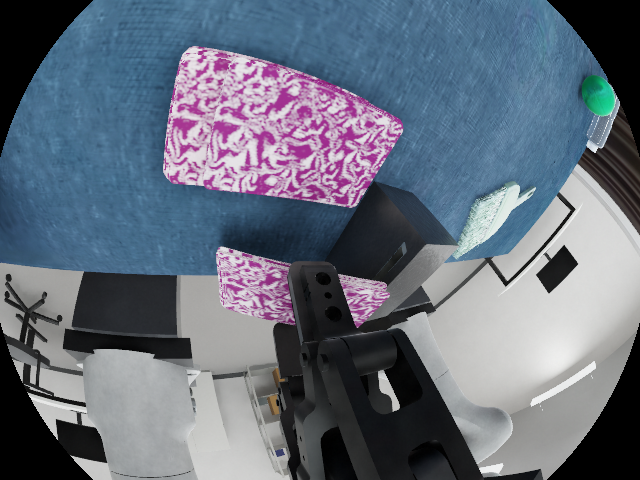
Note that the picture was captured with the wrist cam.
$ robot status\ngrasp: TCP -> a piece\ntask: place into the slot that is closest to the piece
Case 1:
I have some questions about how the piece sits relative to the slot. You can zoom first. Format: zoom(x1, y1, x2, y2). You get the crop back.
zoom(110, 160, 430, 480)
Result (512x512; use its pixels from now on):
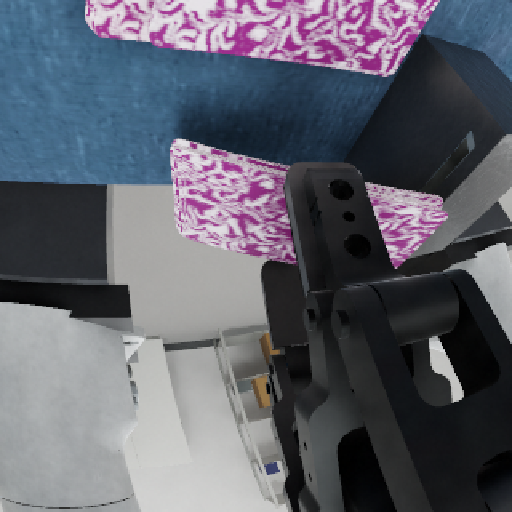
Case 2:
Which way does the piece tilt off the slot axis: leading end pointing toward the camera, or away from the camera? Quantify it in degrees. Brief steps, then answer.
If it were straight, the piece would be seen about 48° from end-on
It's seen about 65° from end-on
Its tail end leans 65 - 48 = 17° away from the camera, so its leading end points toward the camera
Answer: Toward, 17 degrees
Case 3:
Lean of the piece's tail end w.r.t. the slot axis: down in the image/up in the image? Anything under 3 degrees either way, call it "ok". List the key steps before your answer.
Leading end at (416, 247)
50 mm back along its center line: (288, 224)
If it were straight, that would be at (298, 269)
The difference has a component of 44.4 px up in the image
At about 2.95 px/mm, that's 44.4 / 2.95 = 15.1 mm
Its tail end leans asin(15.1 / 50) = 18° that way, so its leading end points down in the image
Answer: Up
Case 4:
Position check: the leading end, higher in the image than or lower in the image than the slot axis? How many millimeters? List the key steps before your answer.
Leading end at (416, 247), slot at (423, 195)
Gap along the axis ≈ 3.3 mm
Pushed straight in, it lands at (422, 245)
Its miss has a component of 49.1 px down in the image
Scale that way ≈ 2.54 px/mm
Offset = 49.1 / 2.54 = 19.3 mm
Answer: Lower, 19.3 mm
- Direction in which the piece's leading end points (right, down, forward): [0.96, 0.23, 0.15]
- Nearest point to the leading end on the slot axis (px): (417, 196)
